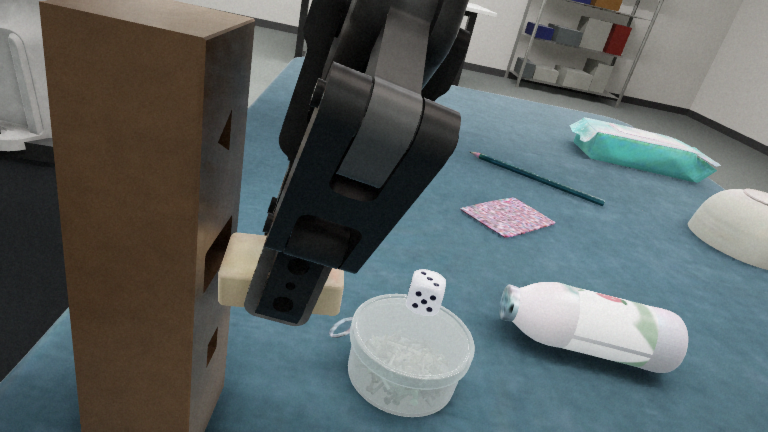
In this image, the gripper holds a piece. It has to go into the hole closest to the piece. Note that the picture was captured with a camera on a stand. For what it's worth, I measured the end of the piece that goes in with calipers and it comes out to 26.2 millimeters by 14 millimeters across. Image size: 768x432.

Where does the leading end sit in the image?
(223, 266)
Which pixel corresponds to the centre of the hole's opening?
(218, 252)
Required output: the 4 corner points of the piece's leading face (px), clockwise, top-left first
(231, 230), (231, 260), (215, 304), (214, 273)
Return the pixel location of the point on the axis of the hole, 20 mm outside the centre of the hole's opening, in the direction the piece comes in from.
(274, 263)
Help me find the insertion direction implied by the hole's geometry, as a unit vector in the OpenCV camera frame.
[-0.98, -0.20, -0.06]
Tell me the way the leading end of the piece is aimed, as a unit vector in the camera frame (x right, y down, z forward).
[-0.99, -0.11, -0.11]
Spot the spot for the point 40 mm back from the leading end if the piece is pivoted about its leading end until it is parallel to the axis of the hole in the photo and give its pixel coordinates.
(332, 287)
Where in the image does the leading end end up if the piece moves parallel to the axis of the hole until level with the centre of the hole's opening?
(217, 264)
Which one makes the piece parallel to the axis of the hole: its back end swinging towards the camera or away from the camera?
towards
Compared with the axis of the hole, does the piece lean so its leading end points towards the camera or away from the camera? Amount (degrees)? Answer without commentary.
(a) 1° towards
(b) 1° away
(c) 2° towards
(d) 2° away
c
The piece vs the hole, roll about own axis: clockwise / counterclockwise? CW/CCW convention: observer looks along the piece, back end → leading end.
counterclockwise
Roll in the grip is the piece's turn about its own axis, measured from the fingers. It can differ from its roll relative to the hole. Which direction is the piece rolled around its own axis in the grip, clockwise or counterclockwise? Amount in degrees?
0°
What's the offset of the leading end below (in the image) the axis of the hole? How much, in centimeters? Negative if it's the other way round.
0.4
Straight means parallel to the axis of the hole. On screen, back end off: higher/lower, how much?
Higher, 5°
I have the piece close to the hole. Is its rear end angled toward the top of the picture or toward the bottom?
Top
